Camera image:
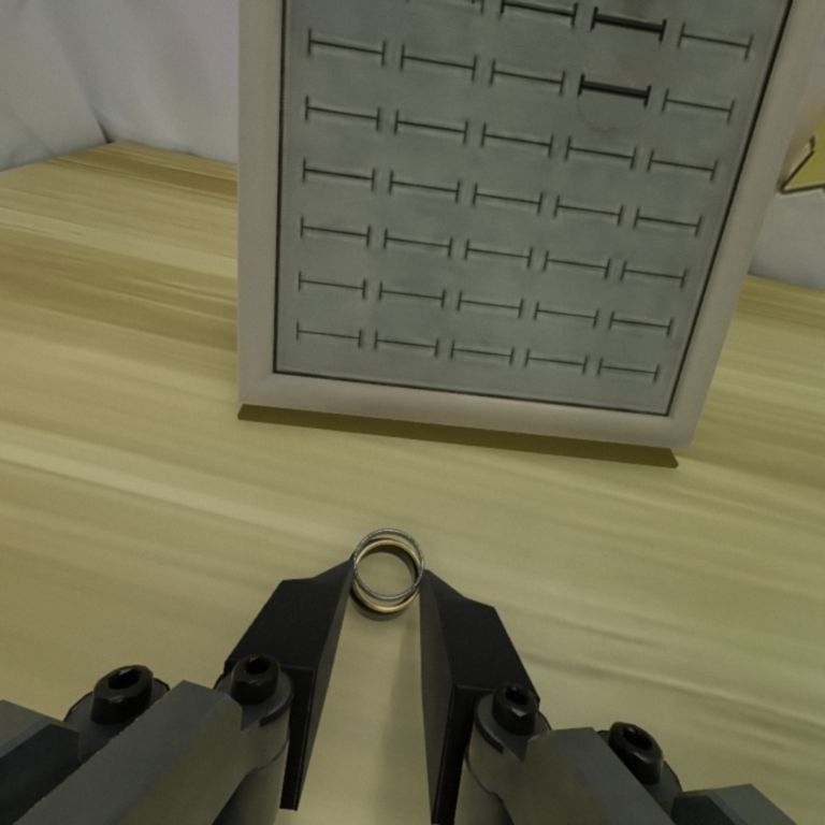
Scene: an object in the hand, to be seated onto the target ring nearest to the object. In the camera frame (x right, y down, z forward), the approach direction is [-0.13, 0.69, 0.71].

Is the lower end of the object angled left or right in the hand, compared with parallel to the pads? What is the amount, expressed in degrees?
Hard to tell from this view: probably between 19 deg left and 12 deg right. I'd look again from closer, or from another side.

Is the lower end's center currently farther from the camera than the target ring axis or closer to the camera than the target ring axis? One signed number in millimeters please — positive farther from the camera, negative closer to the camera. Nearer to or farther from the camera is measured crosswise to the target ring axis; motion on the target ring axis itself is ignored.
1.0

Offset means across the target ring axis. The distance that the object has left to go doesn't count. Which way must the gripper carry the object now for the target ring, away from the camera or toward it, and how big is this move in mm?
Toward the camera, 1.0 mm.

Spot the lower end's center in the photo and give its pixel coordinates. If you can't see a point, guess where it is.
(388, 564)

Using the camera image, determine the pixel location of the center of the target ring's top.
(388, 572)

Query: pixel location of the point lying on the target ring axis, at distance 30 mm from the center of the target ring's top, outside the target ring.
(399, 523)

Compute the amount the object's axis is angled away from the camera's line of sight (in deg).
22 deg

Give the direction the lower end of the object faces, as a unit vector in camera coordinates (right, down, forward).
[-0.12, 0.68, 0.72]

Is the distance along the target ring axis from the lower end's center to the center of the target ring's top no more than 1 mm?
no

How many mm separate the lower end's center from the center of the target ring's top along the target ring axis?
2.8 mm

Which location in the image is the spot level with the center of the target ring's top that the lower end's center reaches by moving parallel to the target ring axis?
(387, 568)

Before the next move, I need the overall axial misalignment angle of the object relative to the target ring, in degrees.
1 deg
